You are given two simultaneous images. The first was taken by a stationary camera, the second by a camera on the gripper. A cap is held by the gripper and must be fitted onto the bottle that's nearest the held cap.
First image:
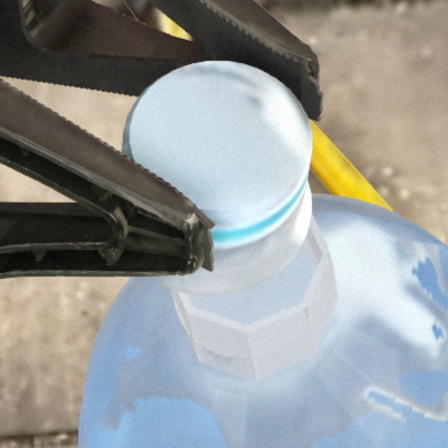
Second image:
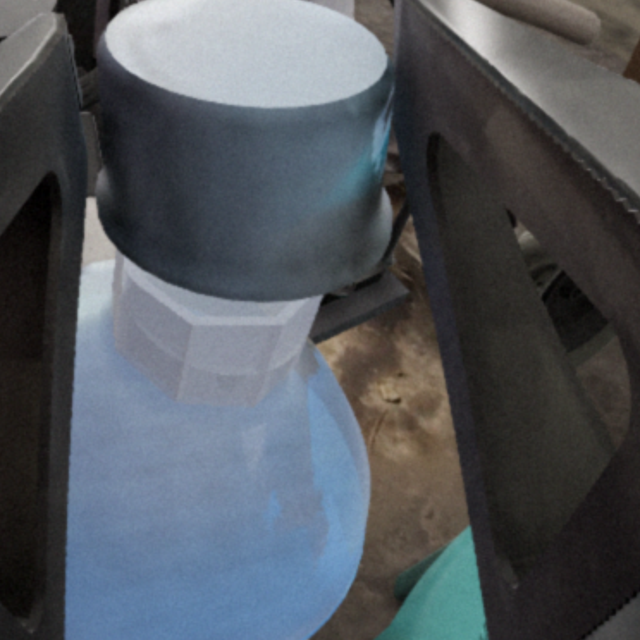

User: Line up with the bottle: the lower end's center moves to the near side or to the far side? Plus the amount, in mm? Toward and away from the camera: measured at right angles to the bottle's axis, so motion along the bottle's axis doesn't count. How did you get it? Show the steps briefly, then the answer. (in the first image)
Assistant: The first image: lower end at (209, 207), bottle at (246, 257)
The second image: lower end at (243, 205), bottle at (226, 244)
Let g be the gap along the axis, d the offset away from the first image's camera, and s the offset to the right in the first image
s ≈ -4.5 mm
In the first image it looks 9.3 mm out along the axis: 0.45 g + 0.89 d + 0.01 s = 9.3
In the second image it looks 4.9 mm out along the axis: 0.71 g - 0.54 d + 0.45 s = 4.9
Solving: g = 12.8 mm, d = 4.0 mm
Answer: 4.0 mm to the near side
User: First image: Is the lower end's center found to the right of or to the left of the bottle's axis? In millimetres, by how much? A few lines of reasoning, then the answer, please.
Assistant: Lower end at (209, 207), bottle at (246, 257)
Gap along the axis ≈ 12.7 mm
Pushed straight on, it lands at (216, 241)
Its miss has a component of 26.3 px left
Scale that way ≈ 5.87 px/mm
Offset = 26.3 / 5.87 = 4.5 mm
Answer: 4.5 mm left
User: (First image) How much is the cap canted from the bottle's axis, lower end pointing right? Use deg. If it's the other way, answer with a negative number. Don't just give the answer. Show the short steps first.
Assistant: Lower end at (209, 207)
20 mm back along its center line: (218, 146)
If it were straight, that would be at (198, 150)
The difference has a component of 20.3 px right
At about 6.22 px/mm, that's 20.3 / 6.22 = 3.3 mm
Its rear end leans asin(3.3 / 20) = 9° that way, so its lower end points left
Answer: -9
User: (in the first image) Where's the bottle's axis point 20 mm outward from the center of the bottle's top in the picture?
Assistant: (236, 203)
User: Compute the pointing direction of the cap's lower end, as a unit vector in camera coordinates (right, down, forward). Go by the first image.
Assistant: [-0.04, 0.49, 0.87]
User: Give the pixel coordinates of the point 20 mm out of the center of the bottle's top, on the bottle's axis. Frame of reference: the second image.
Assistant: (256, 124)
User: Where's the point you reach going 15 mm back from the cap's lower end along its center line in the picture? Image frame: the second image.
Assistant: (253, 90)
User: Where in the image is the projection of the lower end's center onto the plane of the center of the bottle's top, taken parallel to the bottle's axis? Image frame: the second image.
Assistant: (224, 278)
